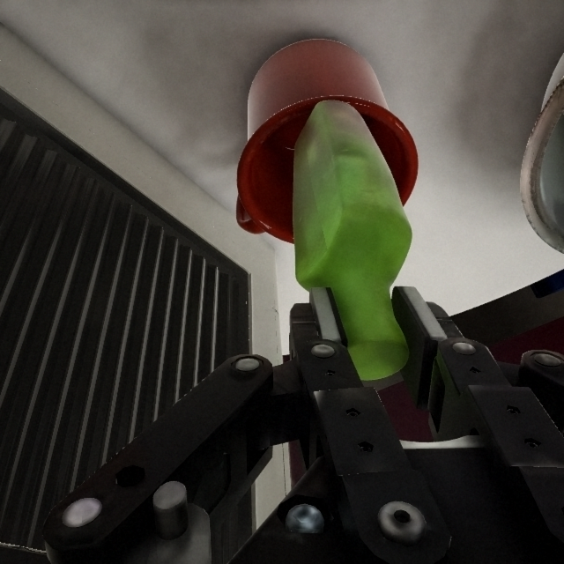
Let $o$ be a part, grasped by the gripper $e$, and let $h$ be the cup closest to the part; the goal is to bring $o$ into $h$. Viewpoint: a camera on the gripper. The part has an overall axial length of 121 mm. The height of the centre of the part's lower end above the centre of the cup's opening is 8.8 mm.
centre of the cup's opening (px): [327, 183]
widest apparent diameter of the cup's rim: 167 px
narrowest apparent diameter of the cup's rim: 132 px

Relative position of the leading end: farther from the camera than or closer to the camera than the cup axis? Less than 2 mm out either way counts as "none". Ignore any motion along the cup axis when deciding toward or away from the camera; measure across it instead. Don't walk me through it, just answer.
closer

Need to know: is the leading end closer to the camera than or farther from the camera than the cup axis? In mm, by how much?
34.6 mm closer
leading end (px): [327, 133]
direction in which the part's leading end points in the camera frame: [-0.05, -0.73, 0.68]
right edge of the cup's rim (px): [410, 165]
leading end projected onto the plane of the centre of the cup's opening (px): [325, 122]

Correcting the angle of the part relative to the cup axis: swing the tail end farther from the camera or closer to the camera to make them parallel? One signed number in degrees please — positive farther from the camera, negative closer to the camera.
1
